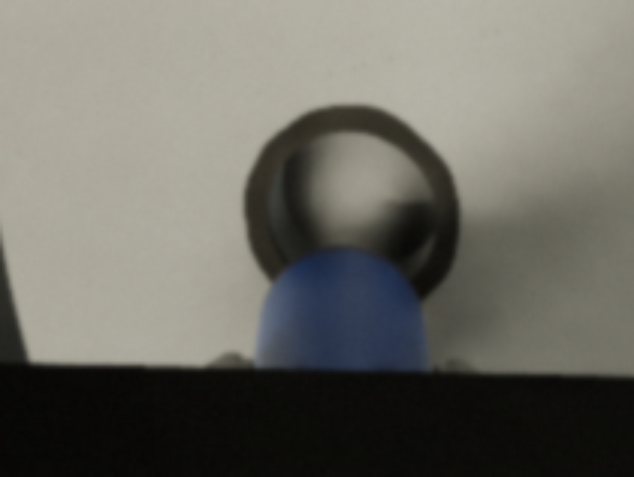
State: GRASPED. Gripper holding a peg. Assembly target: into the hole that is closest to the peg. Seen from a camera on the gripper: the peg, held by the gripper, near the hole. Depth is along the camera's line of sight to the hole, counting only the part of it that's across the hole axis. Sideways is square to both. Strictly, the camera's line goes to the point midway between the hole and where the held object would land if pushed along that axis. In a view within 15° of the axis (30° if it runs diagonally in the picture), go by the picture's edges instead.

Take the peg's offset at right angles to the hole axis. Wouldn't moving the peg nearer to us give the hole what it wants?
Yes
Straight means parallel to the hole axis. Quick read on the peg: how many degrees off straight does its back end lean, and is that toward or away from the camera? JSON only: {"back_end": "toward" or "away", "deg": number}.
{"back_end": "toward", "deg": 10}
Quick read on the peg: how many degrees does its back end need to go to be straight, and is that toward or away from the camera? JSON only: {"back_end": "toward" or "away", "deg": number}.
{"back_end": "away", "deg": 10}
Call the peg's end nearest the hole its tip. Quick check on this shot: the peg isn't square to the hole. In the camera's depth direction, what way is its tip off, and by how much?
Away from the camera, 10°
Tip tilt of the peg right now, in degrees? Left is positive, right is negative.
+6°
